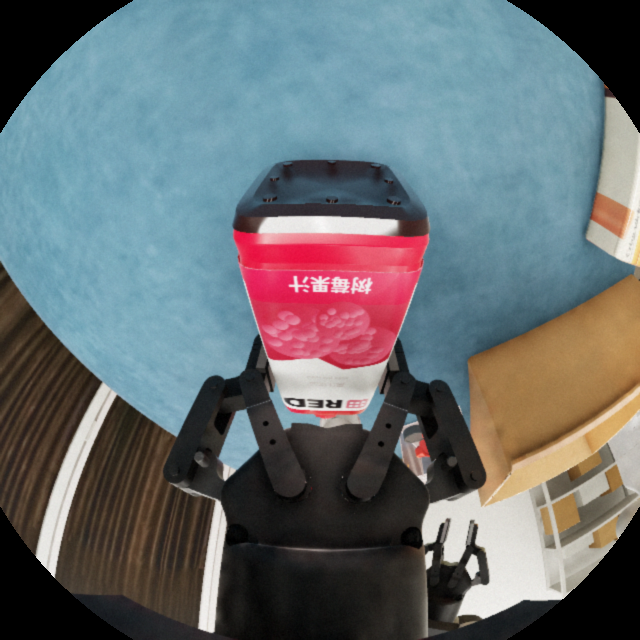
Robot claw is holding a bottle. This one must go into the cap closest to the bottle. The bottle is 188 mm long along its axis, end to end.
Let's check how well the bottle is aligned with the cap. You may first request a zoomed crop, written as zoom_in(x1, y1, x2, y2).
zoom_in(190, 260, 420, 490)
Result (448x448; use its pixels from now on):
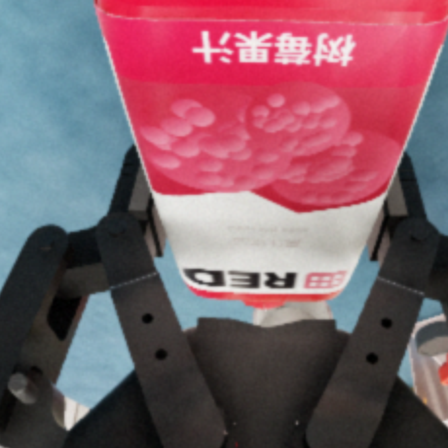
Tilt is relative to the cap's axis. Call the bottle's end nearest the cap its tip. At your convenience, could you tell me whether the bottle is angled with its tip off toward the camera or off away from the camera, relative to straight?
Away
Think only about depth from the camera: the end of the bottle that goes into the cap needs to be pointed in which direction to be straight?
Toward the camera
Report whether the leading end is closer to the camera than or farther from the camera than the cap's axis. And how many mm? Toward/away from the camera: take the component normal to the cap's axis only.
farther, 11.2 mm
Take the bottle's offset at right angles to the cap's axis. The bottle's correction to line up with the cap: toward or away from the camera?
Toward
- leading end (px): (264,275)
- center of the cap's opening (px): (292,318)
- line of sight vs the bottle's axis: 21°
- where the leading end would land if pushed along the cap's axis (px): (264,296)
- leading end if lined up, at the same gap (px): (295,298)
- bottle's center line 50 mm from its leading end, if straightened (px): (266,205)
